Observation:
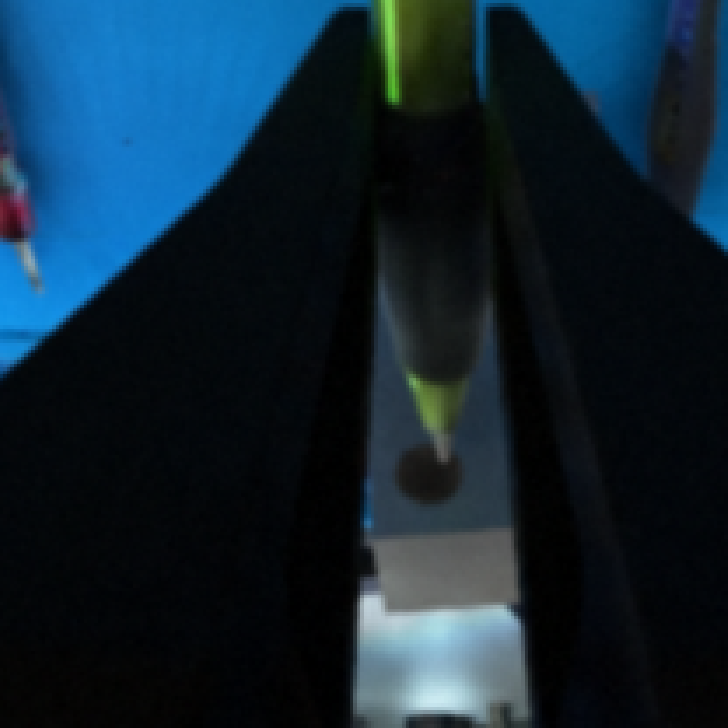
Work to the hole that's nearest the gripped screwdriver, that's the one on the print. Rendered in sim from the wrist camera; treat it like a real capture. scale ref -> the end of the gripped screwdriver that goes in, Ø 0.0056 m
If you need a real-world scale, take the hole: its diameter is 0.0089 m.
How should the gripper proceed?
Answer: Shift the gripped screwdriver 2 mm left. Then guide it straight in.
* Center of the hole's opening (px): (429, 473)
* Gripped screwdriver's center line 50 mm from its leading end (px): (433, 230)
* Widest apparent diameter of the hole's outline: 69 px
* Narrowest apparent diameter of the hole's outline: 60 px
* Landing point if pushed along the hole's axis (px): (445, 469)
